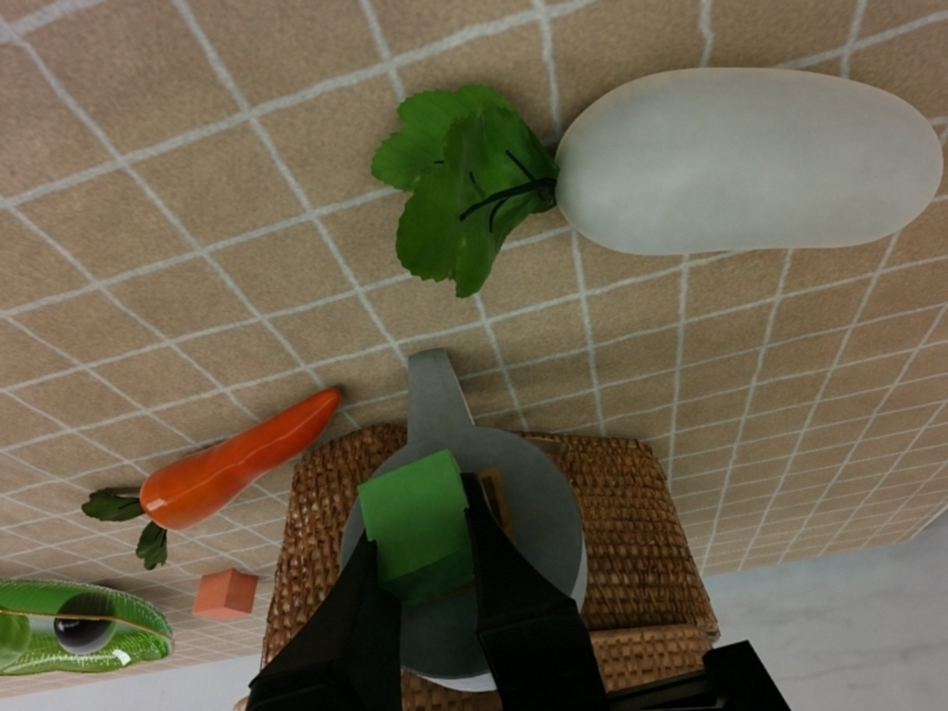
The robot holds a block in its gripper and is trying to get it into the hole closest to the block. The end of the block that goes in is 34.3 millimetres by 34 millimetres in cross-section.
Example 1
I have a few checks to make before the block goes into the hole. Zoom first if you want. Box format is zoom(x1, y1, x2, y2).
zoom(310, 460, 550, 700)
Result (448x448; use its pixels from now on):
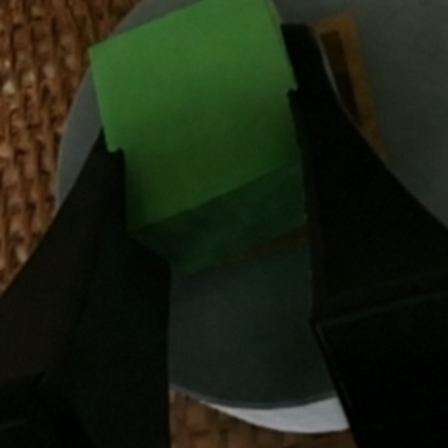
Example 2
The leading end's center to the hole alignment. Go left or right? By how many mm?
right, 5 mm
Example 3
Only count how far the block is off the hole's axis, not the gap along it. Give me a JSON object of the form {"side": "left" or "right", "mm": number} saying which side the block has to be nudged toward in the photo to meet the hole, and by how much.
{"side": "right", "mm": 5}
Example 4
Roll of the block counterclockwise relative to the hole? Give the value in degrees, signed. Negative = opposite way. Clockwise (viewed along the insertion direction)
8.1
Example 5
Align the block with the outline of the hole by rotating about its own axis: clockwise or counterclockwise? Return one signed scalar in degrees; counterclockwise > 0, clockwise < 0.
-8.1
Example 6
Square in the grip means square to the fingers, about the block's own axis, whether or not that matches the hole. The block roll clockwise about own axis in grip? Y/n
no
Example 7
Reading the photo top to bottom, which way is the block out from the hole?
Toward the bottom
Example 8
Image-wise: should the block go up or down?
Up
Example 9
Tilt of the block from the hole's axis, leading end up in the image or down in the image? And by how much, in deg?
up, 1.8 degrees
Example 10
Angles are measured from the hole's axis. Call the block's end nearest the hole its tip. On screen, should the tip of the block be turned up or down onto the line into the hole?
down
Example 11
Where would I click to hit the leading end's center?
(247, 154)
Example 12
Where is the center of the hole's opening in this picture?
(272, 133)
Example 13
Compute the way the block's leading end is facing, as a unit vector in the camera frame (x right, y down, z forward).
[0.21, 0.60, 0.78]
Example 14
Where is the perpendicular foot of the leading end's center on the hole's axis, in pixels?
(271, 132)
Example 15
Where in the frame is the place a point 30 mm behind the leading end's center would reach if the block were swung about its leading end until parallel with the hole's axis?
(202, 98)
